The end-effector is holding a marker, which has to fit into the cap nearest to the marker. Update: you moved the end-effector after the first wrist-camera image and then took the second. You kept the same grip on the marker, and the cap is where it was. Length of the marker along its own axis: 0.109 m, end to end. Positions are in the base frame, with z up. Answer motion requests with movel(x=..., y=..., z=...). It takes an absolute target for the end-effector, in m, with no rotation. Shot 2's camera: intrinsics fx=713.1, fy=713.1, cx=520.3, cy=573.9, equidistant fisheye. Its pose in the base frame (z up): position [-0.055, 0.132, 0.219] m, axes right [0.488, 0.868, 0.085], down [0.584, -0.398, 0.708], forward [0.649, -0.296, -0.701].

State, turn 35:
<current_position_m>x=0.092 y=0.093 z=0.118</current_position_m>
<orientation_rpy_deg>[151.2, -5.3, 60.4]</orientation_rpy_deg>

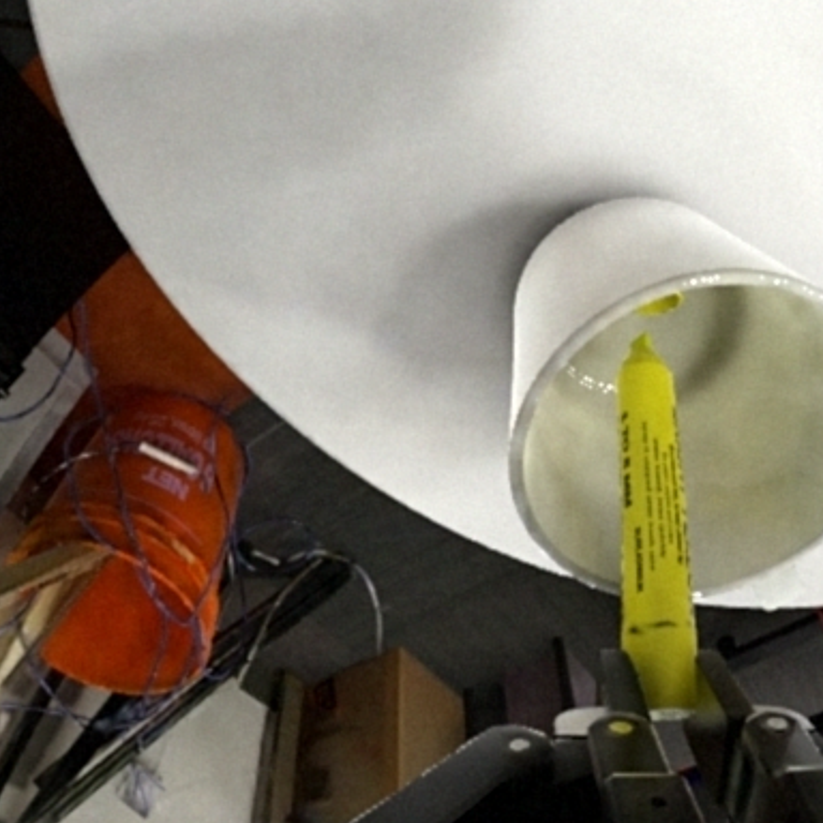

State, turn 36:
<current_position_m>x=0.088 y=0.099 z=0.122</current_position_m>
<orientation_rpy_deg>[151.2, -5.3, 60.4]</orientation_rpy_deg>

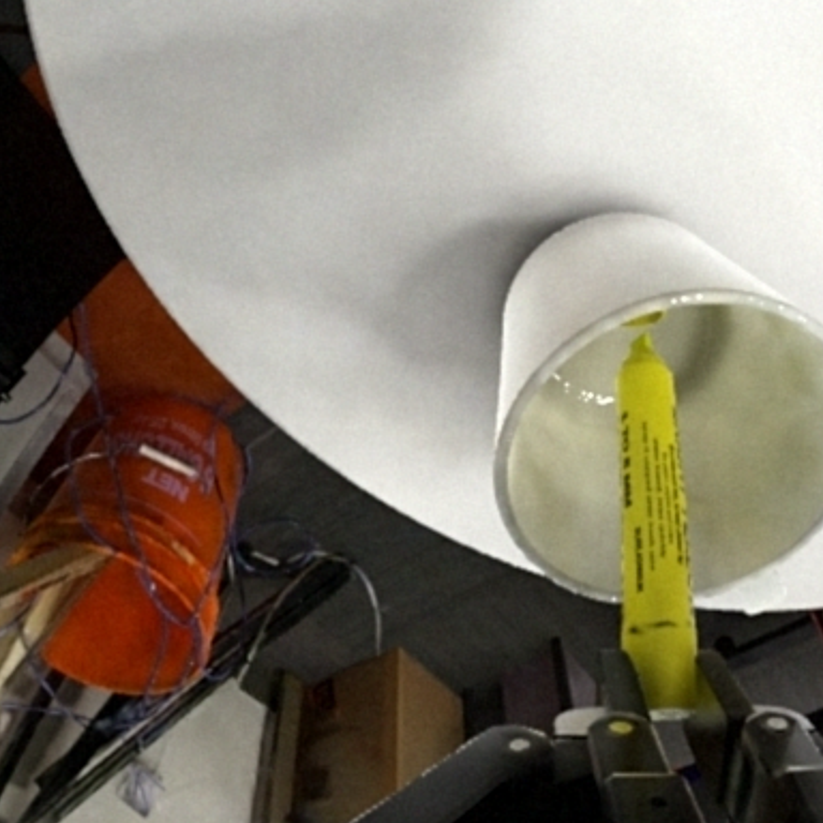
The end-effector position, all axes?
x=0.088 y=0.099 z=0.122

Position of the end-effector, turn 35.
x=0.092 y=0.093 z=0.118
